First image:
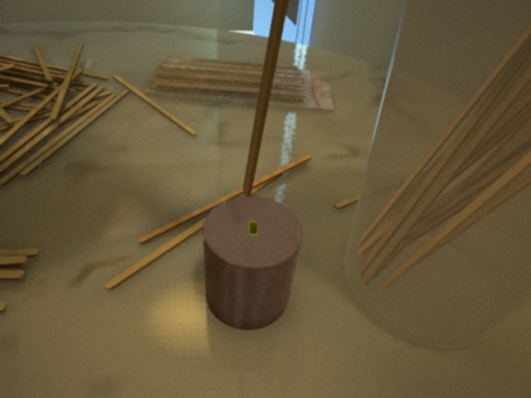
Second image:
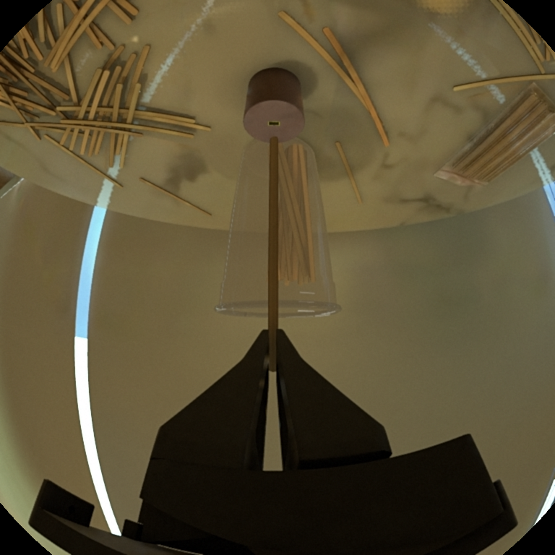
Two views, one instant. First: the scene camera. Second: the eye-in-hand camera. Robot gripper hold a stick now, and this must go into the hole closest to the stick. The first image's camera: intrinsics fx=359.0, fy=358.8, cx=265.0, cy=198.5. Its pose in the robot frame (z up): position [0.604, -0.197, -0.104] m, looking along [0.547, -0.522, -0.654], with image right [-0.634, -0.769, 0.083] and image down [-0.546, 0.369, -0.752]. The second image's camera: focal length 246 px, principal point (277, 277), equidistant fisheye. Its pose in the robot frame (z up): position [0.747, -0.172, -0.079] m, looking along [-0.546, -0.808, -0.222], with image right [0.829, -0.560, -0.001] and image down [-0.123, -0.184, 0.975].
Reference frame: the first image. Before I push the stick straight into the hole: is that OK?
Not yet. Swing the stick's rear end 5.2° left, pivoting on its leading end. Turn it 21.1° clockwise, as seen from its rear end. Move the stick 3.7 mm right. Then guide it straight in.
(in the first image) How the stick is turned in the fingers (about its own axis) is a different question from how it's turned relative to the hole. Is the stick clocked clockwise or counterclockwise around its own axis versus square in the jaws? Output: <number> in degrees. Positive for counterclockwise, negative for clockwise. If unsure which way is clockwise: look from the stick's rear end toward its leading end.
+19.5
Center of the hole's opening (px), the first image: (253, 227)
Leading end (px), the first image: (246, 195)
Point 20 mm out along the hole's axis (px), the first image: (256, 190)
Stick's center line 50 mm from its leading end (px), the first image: (270, 64)
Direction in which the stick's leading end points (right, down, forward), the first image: [-0.17, 0.75, 0.64]
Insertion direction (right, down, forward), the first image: [-0.08, 0.75, 0.65]
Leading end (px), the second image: (274, 136)
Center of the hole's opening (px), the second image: (273, 123)
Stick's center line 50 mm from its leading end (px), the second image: (273, 209)
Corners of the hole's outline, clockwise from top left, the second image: (268, 121), (279, 121), (279, 125), (268, 125)
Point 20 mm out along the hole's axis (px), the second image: (273, 144)
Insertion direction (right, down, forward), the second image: [0.00, -0.98, 0.22]
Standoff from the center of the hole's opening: 17.3 mm
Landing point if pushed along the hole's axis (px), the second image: (274, 119)
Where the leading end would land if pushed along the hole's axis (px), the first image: (244, 227)
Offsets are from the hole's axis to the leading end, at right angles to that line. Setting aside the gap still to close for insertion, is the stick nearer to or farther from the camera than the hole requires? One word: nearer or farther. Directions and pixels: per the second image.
nearer
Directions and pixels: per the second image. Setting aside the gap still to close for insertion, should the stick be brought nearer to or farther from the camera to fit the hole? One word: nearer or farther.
farther
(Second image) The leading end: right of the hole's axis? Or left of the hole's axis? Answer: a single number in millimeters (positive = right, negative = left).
+0.3
